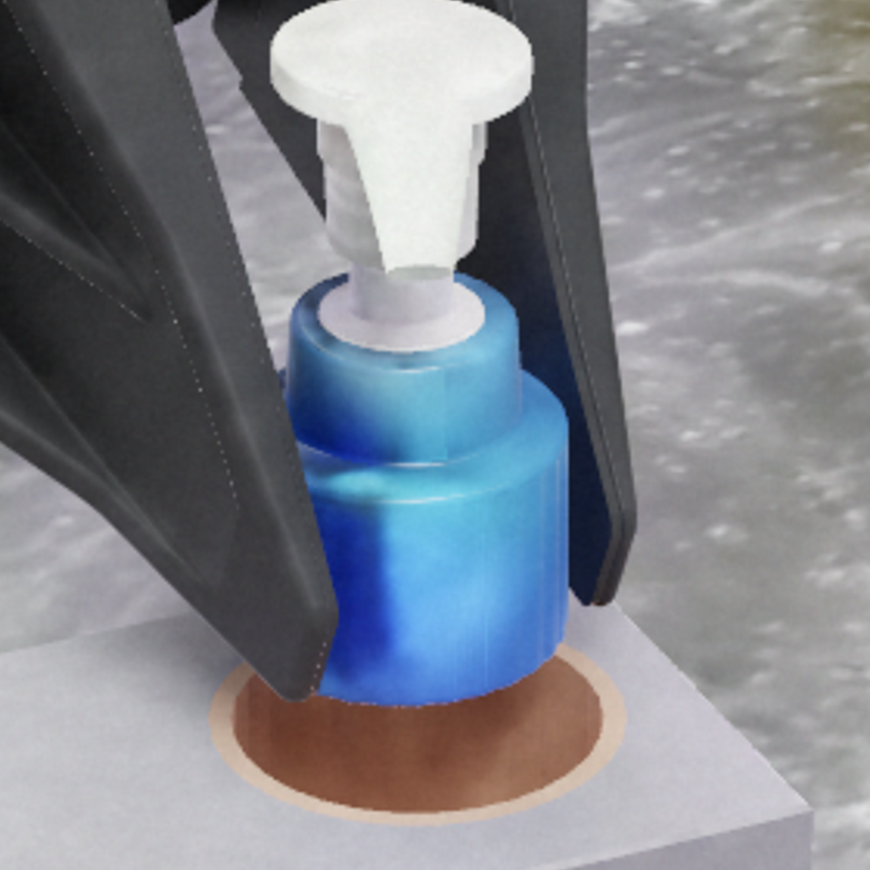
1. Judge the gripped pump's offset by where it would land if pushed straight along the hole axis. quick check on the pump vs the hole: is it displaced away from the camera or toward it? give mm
away from the camera, 2 mm

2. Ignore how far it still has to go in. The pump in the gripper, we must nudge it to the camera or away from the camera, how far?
To the camera, 2 mm.

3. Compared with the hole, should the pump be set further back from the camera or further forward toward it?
Further forward

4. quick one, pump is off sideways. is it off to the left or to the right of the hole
to the left
